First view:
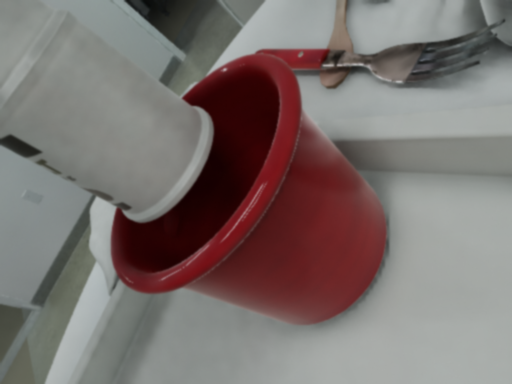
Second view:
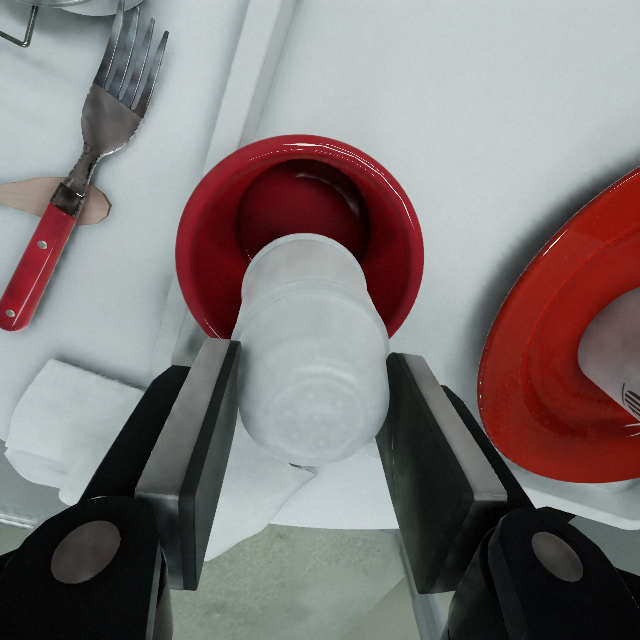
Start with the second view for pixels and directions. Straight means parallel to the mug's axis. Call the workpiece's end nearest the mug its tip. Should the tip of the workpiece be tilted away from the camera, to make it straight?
No
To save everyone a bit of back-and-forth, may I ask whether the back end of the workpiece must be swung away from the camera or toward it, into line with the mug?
Away
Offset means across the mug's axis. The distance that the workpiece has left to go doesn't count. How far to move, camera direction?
7 mm toward the camera.
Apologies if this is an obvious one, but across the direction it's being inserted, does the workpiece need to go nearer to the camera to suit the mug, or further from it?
nearer
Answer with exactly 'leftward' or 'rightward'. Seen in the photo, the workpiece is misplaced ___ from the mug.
rightward
